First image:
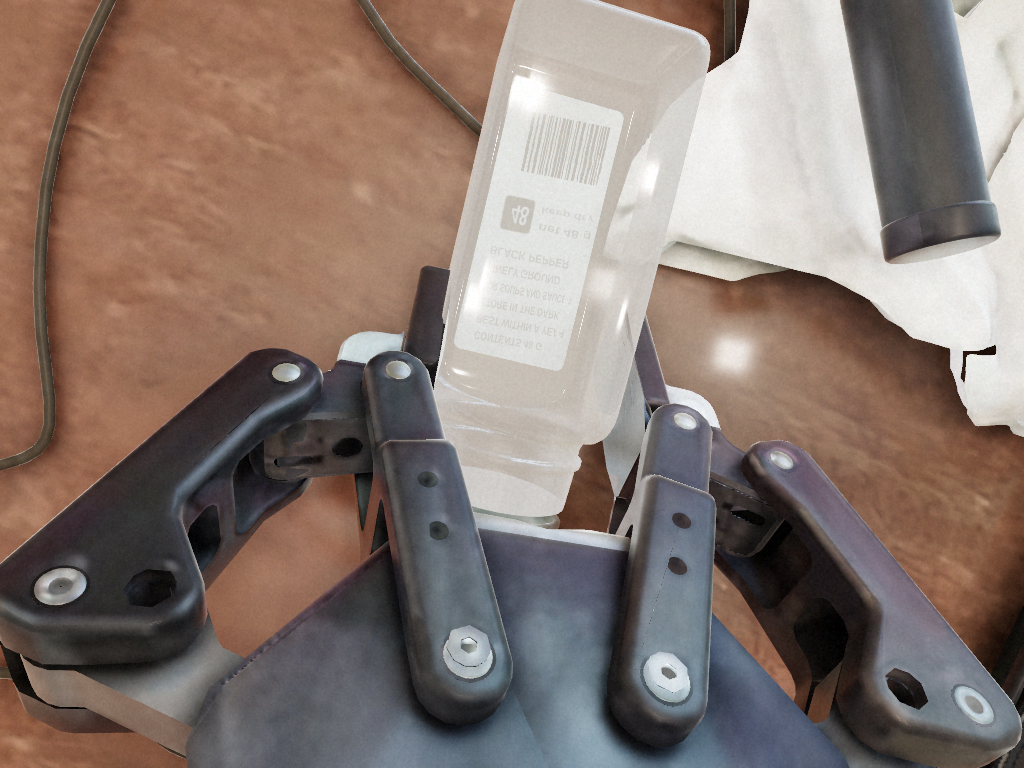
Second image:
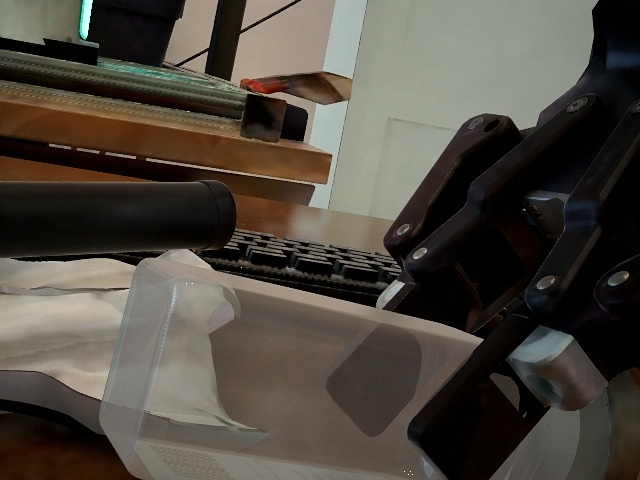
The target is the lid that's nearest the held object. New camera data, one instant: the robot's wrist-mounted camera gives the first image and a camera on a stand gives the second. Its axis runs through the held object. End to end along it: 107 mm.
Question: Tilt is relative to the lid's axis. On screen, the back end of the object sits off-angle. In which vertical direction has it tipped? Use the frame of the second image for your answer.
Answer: Up

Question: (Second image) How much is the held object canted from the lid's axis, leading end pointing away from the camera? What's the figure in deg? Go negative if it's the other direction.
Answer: 3

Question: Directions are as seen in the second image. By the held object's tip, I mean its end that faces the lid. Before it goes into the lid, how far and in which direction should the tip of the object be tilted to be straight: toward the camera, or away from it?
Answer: 3° toward the camera

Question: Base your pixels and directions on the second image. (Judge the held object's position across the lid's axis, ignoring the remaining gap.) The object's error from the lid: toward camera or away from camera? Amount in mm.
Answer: Away from camera, 5.7 mm.

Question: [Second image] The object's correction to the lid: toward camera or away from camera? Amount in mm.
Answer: Toward camera, 5.7 mm.
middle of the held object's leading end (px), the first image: [490, 489]
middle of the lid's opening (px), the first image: [467, 497]
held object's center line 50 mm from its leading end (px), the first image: [539, 286]
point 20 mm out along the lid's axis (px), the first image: [488, 414]
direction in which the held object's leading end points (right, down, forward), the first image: [-0.23, 0.97, 0.09]
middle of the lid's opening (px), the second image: [555, 429]
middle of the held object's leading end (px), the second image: [533, 432]
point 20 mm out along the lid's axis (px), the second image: [487, 425]
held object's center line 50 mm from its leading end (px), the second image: [363, 401]
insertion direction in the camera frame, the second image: [0.92, 0.12, 0.37]
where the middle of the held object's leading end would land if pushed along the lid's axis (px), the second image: [542, 433]
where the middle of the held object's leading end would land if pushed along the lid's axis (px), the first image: [487, 499]
